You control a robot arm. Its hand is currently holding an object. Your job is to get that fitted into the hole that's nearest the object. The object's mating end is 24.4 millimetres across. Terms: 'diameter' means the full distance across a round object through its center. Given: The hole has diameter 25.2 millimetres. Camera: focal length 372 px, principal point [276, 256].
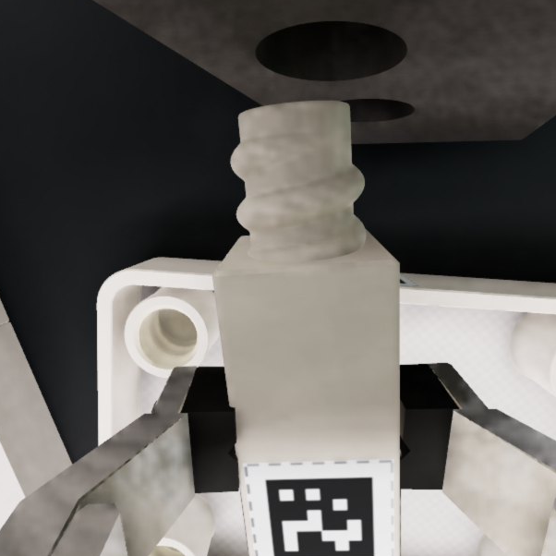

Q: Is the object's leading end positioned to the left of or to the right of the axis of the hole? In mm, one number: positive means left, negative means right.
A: 5.9
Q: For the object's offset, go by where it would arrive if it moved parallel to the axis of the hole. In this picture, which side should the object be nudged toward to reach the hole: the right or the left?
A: It should be nudged toward the right.
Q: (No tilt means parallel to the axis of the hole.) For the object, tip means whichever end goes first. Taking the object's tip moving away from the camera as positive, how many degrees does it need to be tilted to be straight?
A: 6.7°
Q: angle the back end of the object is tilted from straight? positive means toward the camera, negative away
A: -6.7°
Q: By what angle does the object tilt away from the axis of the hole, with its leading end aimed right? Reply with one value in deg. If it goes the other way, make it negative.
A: -6.3
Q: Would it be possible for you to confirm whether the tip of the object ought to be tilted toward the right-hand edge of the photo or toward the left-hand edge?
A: It ought to be tilted toward the right-hand edge.
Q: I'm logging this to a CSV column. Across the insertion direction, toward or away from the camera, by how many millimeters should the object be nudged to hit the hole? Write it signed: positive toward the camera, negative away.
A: 1.8
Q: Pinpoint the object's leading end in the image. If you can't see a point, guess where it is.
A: [293, 109]
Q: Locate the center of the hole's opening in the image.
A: [329, 56]
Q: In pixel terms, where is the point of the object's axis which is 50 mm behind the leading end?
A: [310, 359]
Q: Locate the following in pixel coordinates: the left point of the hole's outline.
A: [255, 56]
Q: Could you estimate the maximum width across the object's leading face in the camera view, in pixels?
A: 112 px
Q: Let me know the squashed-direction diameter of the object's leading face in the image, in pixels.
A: 15 px
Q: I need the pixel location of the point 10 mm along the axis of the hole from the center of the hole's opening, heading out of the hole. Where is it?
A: [326, 118]
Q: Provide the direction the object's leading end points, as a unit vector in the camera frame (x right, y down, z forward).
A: [-0.08, -0.97, -0.25]
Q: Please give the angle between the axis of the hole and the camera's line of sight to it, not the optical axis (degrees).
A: 69.9 degrees
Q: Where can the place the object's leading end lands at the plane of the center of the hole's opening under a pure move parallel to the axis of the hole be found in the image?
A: [295, 60]
